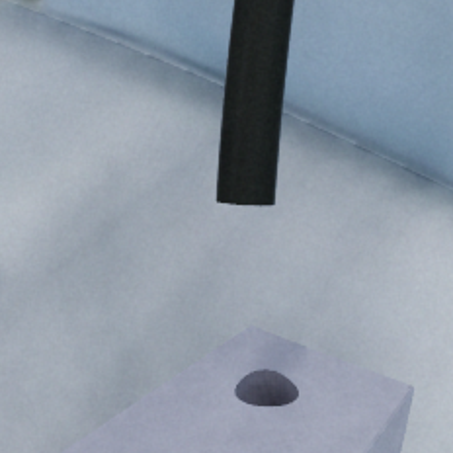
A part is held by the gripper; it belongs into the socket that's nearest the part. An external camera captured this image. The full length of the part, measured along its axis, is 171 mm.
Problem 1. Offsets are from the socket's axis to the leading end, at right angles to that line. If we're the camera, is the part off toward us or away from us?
toward us
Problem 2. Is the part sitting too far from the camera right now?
No
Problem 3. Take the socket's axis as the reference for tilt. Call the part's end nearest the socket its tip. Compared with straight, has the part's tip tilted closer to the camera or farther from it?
Closer to the camera.
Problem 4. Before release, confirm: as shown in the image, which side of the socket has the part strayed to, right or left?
Left
